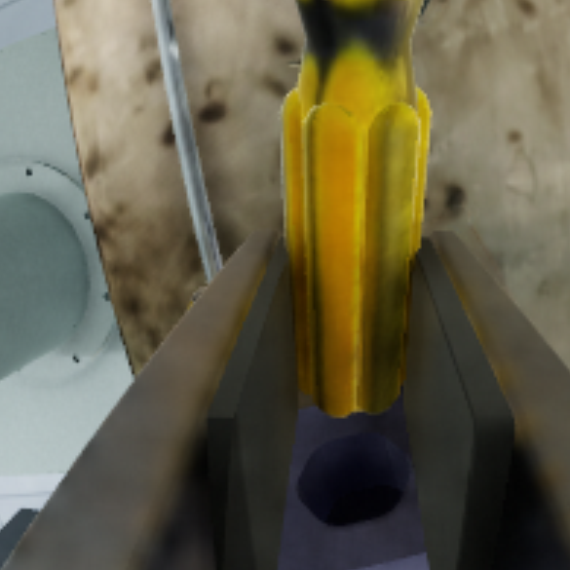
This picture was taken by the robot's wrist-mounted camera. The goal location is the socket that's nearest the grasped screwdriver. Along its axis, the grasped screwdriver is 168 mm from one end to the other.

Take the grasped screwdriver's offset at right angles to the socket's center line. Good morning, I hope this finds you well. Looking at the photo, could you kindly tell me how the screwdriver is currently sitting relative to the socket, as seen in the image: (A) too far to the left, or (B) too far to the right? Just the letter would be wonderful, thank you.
B
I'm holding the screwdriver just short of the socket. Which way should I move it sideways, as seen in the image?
Left.
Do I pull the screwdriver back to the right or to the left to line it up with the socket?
left
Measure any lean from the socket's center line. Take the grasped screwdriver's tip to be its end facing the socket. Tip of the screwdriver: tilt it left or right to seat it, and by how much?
Right by 12.6°
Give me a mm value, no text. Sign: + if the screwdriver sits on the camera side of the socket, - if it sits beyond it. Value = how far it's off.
-9
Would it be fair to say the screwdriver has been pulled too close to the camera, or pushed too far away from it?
pushed
